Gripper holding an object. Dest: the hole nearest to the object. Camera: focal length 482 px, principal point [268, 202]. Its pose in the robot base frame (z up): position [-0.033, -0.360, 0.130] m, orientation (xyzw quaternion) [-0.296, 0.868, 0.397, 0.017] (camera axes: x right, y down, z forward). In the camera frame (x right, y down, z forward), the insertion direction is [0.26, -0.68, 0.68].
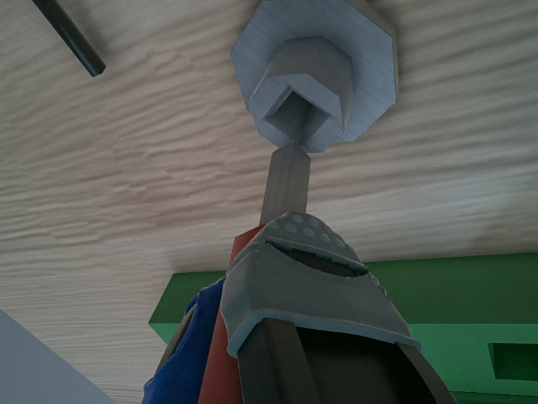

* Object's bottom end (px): [292, 151]
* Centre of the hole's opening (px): [296, 116]
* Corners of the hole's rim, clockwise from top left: [289, 87], [328, 114], [302, 143], [265, 118]
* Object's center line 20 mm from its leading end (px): [284, 205]
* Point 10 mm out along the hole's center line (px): [286, 139]
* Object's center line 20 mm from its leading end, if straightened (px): [272, 203]
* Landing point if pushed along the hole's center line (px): [294, 144]
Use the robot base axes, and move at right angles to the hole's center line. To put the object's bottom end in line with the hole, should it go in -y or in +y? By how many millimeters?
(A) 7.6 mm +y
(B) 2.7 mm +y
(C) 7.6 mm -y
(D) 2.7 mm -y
C
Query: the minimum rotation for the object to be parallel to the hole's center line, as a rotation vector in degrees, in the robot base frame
[-4, 8, 0]
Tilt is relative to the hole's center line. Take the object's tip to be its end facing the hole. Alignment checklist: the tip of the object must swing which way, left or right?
right
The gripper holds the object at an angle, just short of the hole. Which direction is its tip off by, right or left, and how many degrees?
Left, 8 degrees
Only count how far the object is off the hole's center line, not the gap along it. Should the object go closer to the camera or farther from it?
Closer
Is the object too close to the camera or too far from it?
Too far
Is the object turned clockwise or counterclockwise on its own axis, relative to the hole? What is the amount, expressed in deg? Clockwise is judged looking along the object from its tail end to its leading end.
Clockwise, 19 degrees
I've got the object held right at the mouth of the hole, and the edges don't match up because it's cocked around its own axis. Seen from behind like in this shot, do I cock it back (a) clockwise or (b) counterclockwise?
b
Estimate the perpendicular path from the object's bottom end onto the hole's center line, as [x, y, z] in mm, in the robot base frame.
[4.7, -7.6, 0.0]
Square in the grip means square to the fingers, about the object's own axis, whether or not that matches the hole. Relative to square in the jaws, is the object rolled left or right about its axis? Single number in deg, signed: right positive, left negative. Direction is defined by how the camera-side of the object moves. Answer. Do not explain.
19
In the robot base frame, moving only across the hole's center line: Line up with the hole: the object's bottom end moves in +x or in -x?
+x
